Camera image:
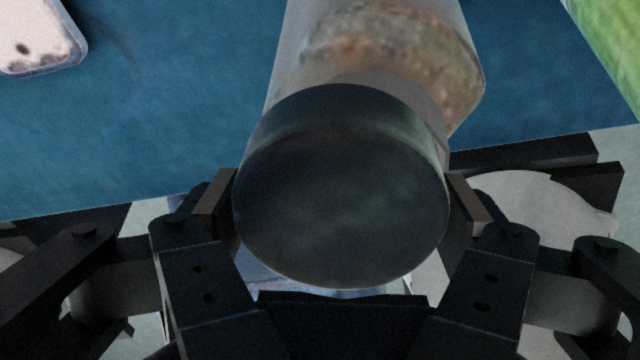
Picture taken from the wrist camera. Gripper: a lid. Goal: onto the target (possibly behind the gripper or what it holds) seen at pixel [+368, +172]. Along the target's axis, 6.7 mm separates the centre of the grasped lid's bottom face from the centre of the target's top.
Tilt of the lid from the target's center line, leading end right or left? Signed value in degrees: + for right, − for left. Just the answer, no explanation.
-1
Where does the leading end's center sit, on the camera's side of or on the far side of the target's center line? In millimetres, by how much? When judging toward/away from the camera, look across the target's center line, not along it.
8.0 mm to the camera's side
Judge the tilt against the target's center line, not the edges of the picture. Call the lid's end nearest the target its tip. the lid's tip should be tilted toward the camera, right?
yes
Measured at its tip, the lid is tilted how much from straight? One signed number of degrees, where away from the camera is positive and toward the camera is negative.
+9°
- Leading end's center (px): (340, 170)
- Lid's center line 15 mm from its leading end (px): (339, 199)
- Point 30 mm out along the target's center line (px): (370, 243)
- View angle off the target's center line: 45°
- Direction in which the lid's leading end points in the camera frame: [0.04, -0.60, 0.80]
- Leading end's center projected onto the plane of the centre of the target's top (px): (340, 155)
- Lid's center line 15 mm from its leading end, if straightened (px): (339, 205)
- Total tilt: 9°
